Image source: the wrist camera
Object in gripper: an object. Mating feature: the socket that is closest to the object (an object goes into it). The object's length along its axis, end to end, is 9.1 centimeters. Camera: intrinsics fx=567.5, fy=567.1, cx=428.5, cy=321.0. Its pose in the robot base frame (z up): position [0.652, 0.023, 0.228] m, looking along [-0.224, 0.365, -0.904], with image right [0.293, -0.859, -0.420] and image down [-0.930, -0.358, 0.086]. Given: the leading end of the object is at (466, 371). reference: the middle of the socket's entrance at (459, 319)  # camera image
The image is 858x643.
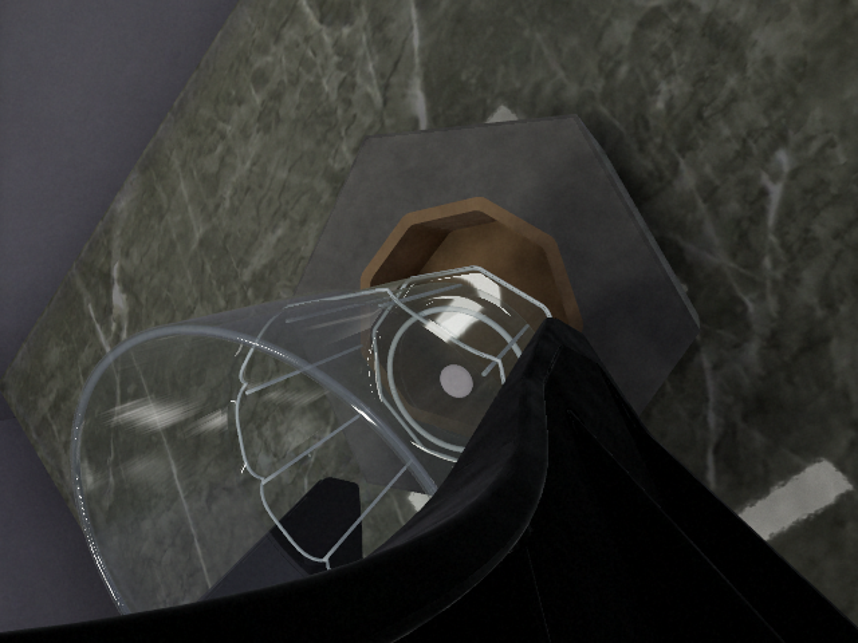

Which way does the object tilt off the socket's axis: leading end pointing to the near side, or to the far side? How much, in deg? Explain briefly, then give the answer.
Leading end at (466, 371)
50 mm back along its center line: (379, 453)
If it were straight, that would be at (382, 410)
The difference has a component of 18.1 px to the far side
At about 3.93 px/mm, that's 18.1 / 3.93 = 4.6 mm
Its rear end leans asin(4.6 / 50) = 5° that way, so its leading end points to the near side
=> 5° to the near side
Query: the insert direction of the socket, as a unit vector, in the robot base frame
[0.00, 0.00, -1.00]
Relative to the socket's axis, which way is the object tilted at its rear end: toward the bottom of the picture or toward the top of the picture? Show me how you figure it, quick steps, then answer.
Leading end at (466, 371)
50 mm back along its center line: (379, 453)
If it were straight, that would be at (382, 410)
The difference has a component of 41.5 px toward the bottom of the picture
At about 4.68 px/mm, that's 41.5 / 4.68 = 8.9 mm
Its rear end leans asin(8.9 / 50) = 10° that way, so its leading end points toward the top of the picture
=> down
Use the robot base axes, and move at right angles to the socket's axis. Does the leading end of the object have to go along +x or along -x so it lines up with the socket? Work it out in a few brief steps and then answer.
Move toward the bottom of the picture ≈ -16.2 mm, along [-0.78, -0.63, 0.00]
Move to the far side ≈ 6.4 mm, along [-0.63, 0.78, 0.00]
x: -16.2 × -0.78 + 6.4 × -0.63 = 8.6 mm
=> +x
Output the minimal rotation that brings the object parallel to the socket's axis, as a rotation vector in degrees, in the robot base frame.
[-2, 11, 0]
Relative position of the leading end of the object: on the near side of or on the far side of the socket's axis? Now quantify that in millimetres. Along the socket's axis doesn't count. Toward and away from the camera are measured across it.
6.4 mm to the near side
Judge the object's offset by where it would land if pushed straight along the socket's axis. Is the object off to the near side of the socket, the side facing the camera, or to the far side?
near
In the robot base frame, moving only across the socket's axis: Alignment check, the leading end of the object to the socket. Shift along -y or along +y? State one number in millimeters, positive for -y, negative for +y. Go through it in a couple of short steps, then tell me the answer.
Move toward the bottom of the picture ≈ -16.2 mm, along [-0.78, -0.63, 0.00]
Move to the far side ≈ 6.4 mm, along [-0.63, 0.78, 0.00]
y: -16.2 × -0.63 + 6.4 × 0.78 = 15.2 mm
=> -15.2
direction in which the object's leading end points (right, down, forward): [0.43, -0.28, 0.86]
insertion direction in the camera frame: [0.42, -0.09, 0.90]
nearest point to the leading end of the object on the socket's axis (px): (430, 325)
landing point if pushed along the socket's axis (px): (491, 359)
